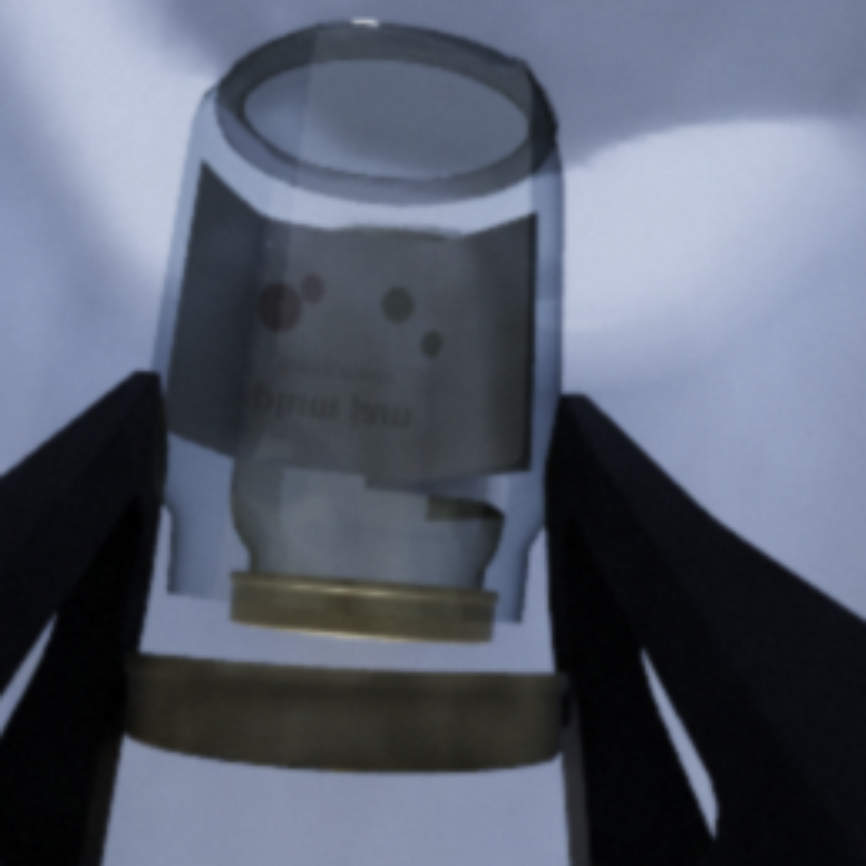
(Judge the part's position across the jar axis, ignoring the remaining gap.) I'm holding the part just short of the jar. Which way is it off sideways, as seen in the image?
Right.
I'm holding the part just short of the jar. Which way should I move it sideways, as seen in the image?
Left.
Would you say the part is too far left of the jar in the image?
No
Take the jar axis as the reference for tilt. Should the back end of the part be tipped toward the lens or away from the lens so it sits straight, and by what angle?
Away from the lens, 4°
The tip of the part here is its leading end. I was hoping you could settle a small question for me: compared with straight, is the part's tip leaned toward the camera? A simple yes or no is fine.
No
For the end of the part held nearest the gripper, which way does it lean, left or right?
right
